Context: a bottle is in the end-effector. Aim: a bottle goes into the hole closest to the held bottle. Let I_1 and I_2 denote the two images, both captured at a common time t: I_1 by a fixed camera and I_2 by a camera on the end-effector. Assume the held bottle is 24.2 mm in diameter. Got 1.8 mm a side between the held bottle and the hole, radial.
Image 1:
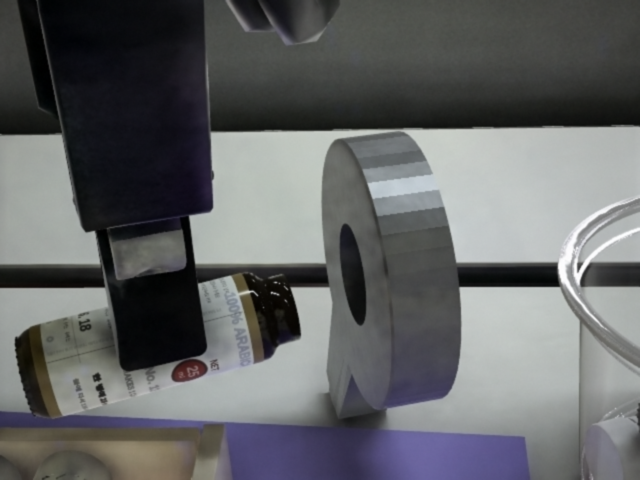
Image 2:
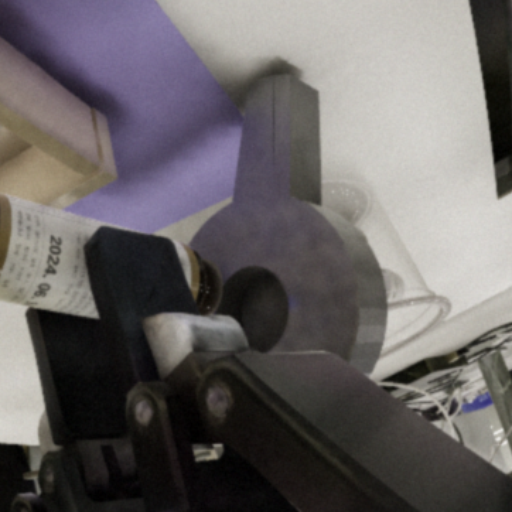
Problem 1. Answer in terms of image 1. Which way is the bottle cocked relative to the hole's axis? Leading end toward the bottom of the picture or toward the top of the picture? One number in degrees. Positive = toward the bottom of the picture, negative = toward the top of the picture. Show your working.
Leading end at [290, 306]
50 mm back along its center line: [104, 355]
If it were straight, that would be at [101, 336]
The difference has a component of 19.0 px toward the bottom of the picture
At about 3.89 px/mm, that's 19.0 / 3.89 = 4.9 mm
Its rear end leans asin(4.9 / 50) = 6° that way, so its leading end points toward the top of the picture
Final answer: -6
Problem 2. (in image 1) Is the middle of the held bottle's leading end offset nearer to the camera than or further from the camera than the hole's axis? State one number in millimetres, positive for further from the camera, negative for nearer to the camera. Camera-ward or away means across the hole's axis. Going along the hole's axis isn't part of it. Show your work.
Image 1: leading end at [290, 306], hole at [352, 274]
Image 2: leading end at [200, 290], hole at [250, 311]
Let g be the gap along the axis, d the offset away from image 1's camera, and s the offset downward in image 1
s ≈ 6.0 mm
In image 1 it looks 17.6 mm out along the axis: 0.98 g + 0.21 d = 17.6
In image 2 it looks -4.7 mm across the axis (down is positive): -0.87 d - 0.5 s = -4.7
Solving: g = 17.5 mm, d = 2.0 mm
Final answer: 2.0
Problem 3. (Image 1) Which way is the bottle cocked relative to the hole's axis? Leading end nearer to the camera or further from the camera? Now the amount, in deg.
1° further
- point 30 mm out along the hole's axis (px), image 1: [242, 291]
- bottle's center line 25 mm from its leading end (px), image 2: [127, 276]
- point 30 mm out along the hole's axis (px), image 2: [177, 304]
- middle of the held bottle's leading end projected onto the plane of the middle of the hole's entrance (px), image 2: [241, 295]
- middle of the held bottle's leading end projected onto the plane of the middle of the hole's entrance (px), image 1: [354, 296]
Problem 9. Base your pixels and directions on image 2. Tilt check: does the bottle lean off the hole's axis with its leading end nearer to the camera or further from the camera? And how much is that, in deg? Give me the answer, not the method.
5° nearer
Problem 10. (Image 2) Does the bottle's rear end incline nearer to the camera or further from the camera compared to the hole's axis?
further
